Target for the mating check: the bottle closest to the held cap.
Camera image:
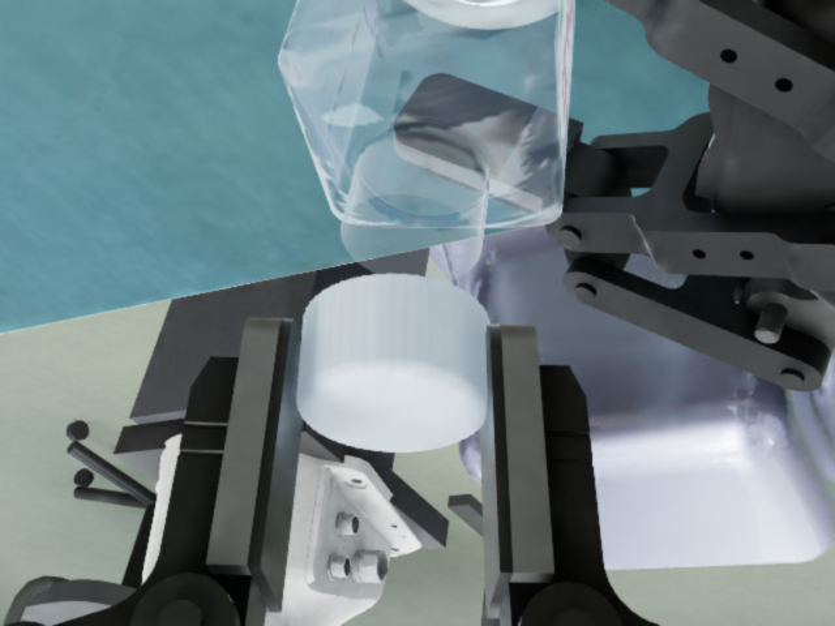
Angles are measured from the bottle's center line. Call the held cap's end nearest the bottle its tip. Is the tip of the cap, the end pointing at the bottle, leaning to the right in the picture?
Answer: No
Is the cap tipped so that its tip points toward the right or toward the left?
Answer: Its tip points toward the left.
